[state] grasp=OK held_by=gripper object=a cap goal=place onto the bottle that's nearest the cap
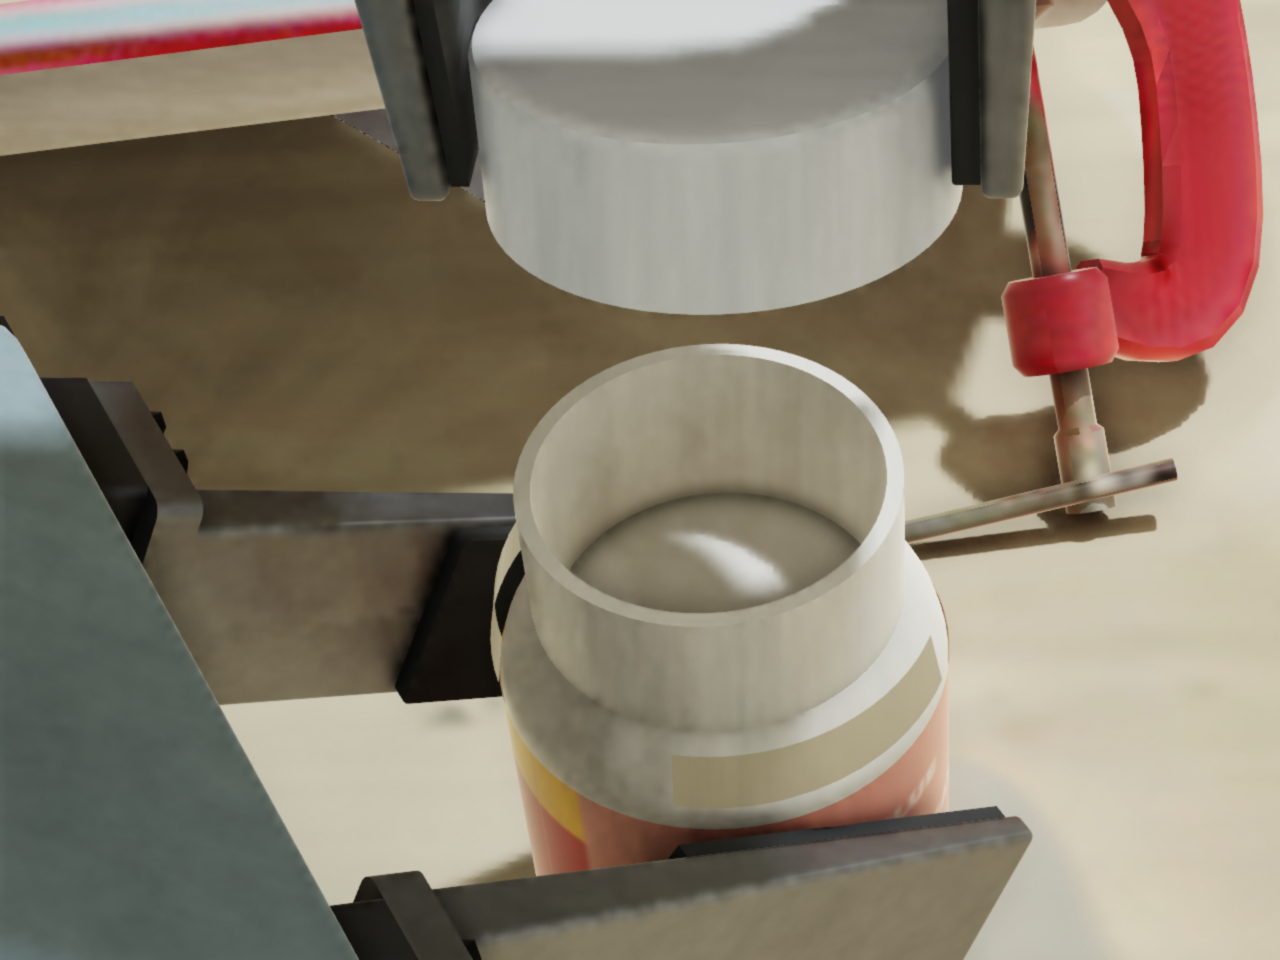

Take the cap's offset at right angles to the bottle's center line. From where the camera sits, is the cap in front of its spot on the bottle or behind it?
behind
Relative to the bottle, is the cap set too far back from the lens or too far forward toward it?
Too far back from the lens, 7 mm.
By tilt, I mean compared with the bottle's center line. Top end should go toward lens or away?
toward
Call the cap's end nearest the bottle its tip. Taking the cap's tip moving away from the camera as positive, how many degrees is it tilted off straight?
-10.2°
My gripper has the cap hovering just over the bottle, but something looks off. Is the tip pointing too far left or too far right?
Too far left.
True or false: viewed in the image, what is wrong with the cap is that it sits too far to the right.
True
